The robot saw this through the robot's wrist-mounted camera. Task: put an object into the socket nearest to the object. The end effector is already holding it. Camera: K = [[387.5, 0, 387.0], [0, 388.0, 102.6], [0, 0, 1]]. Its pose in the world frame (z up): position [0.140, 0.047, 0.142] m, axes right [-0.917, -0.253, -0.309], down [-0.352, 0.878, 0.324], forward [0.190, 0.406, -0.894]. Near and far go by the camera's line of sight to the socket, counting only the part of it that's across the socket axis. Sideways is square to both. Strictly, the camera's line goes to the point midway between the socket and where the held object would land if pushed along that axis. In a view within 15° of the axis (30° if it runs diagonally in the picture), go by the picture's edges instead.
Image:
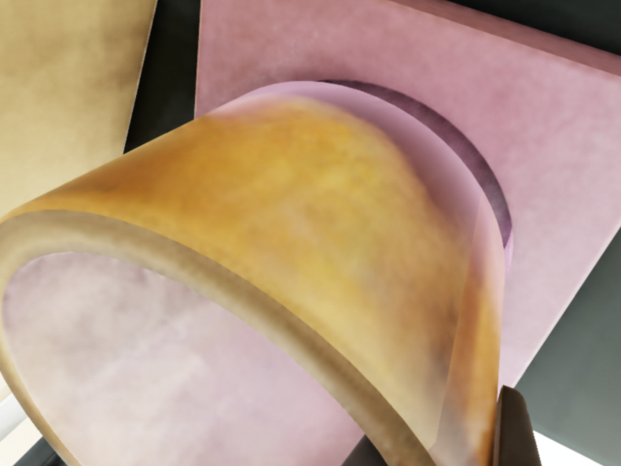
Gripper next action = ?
Move the object 3.0 mm right and 3.2 mm to the far side. Then guide it straight in.
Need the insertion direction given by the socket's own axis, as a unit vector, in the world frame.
[0.00, 0.00, -1.00]
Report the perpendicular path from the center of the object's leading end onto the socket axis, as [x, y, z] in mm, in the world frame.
[-2.2, 3.8, 0.0]
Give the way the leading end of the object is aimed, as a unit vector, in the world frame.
[0.00, -0.02, -1.00]
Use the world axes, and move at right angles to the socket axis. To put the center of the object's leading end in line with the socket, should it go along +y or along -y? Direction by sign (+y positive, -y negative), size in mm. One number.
3.8
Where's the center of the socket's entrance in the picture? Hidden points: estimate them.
(356,223)
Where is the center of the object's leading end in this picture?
(332,239)
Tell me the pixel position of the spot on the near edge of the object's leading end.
(412,114)
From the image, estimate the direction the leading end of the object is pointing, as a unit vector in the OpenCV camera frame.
[0.31, -0.34, 0.89]
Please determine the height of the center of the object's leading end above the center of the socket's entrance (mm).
12.9
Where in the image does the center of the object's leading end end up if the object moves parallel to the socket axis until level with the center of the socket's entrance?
(352,210)
